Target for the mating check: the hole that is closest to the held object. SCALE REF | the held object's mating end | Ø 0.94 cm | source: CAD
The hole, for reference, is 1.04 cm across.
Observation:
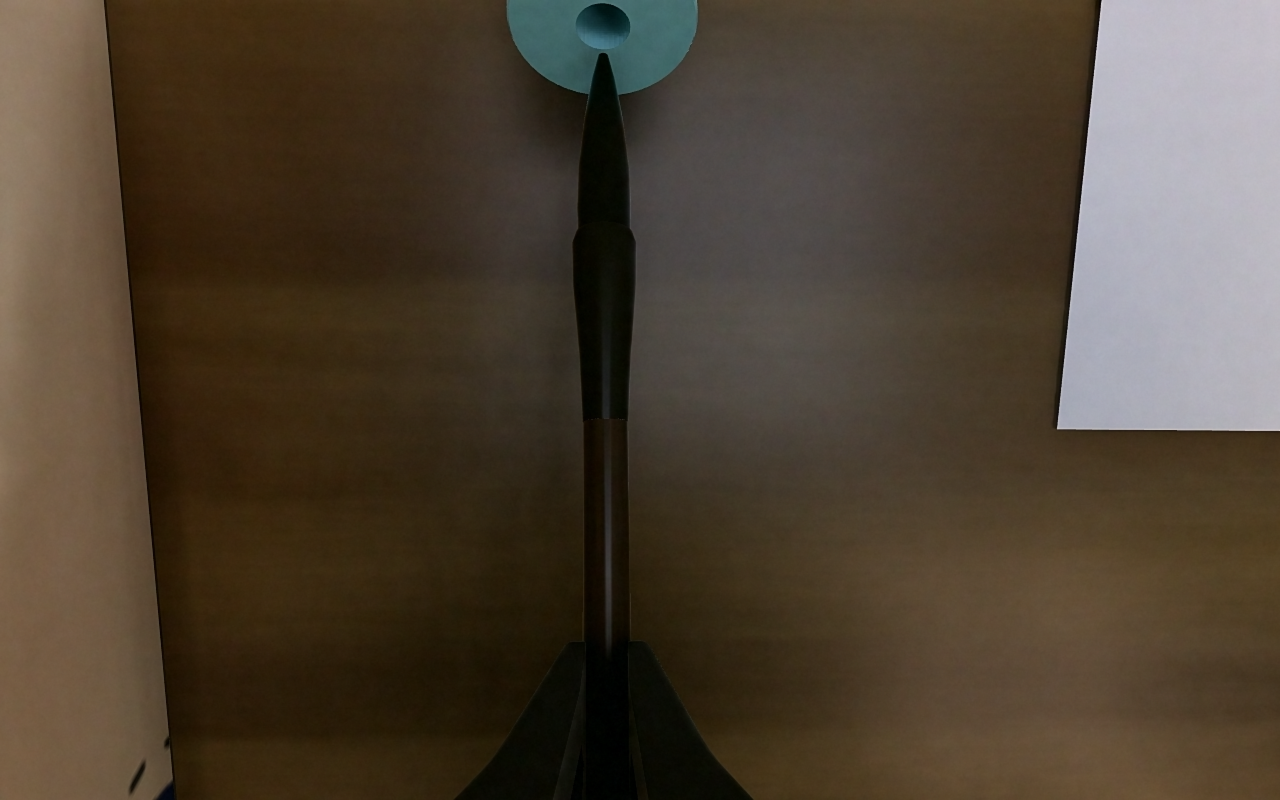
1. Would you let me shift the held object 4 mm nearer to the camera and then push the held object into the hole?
No. Swing the held object's back end 5 degrees nearer to the camera, pivoting on its leading end. Then make that move, and guide it straight in.
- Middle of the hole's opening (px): [603, 27]
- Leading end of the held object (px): [603, 53]
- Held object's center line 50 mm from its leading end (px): [604, 296]
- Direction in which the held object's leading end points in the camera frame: [-0.02, -0.98, 0.19]
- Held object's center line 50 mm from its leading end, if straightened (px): [605, 286]
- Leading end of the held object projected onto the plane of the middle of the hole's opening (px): [603, 46]
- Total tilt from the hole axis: 5 degrees
